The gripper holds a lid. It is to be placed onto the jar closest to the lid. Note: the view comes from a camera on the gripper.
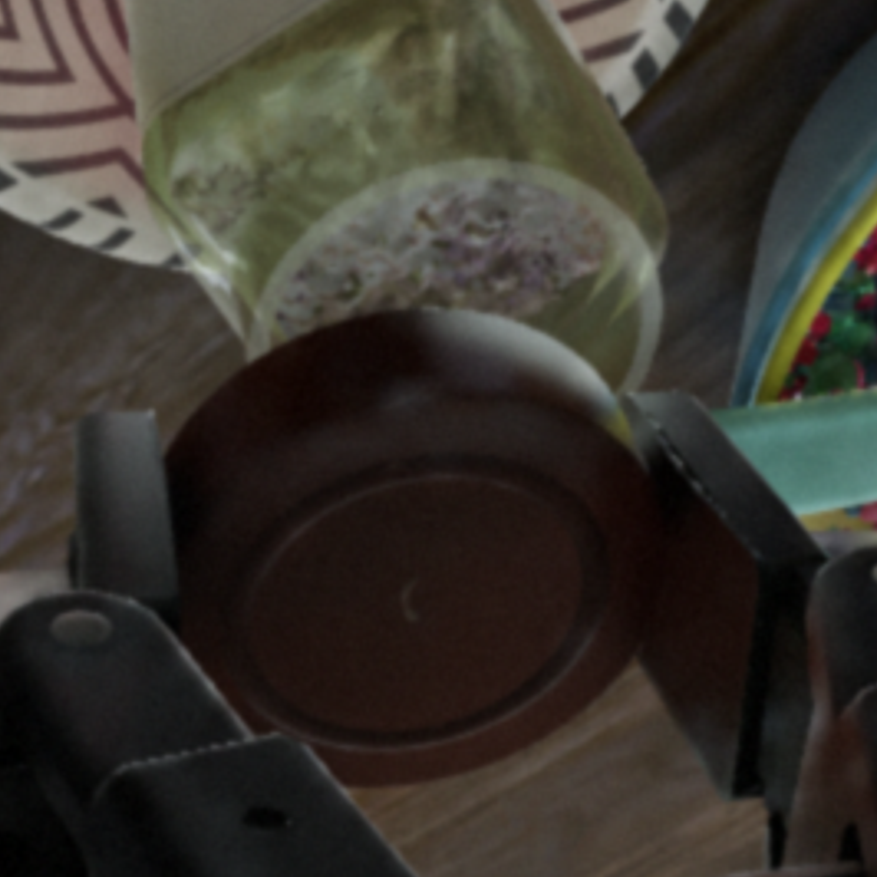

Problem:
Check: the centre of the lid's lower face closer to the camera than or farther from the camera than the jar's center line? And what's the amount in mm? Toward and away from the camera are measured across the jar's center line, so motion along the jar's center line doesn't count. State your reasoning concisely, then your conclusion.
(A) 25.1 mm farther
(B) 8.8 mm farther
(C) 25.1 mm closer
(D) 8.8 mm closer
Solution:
Leading end at (392, 518), jar at (458, 343)
Gap along the axis ≈ 10.6 mm
Pushed straight on, it lands at (375, 444)
Its miss has a component of 74.1 px farther from the camera
Scale that way ≈ 8.46 px/mm
Offset = 74.1 / 8.46 = 8.8 mm
Answer: B
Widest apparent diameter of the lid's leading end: 499 px
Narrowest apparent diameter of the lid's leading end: 377 px
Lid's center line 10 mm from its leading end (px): (412, 593)
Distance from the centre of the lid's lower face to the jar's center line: 13.2 mm
